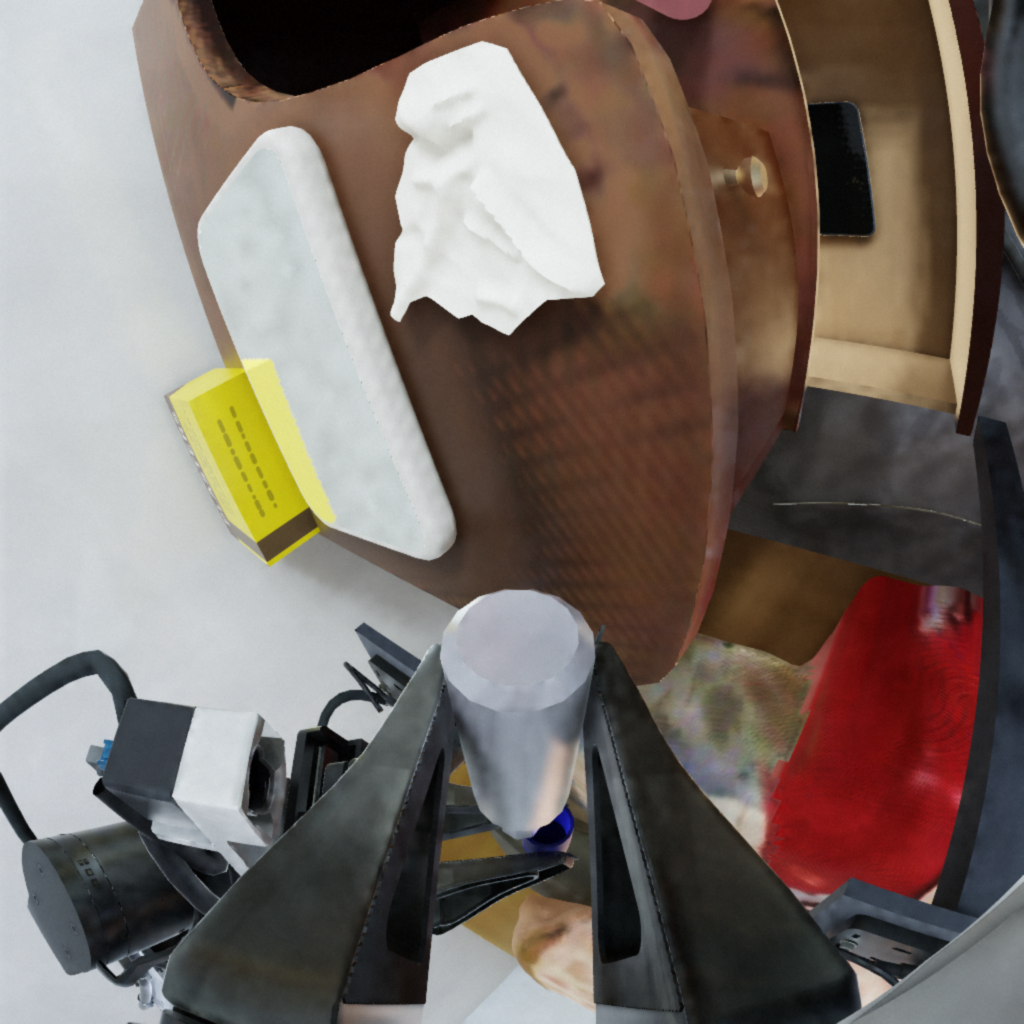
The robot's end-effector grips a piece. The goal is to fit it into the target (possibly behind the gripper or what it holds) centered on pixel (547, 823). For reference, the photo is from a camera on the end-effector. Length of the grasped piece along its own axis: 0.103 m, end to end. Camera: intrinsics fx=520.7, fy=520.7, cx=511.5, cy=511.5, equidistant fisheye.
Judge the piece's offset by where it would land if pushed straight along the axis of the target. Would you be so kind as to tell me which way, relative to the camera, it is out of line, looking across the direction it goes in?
Toward the camera
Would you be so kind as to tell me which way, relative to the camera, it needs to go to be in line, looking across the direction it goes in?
Away from the camera
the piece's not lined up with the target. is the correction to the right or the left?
to the right
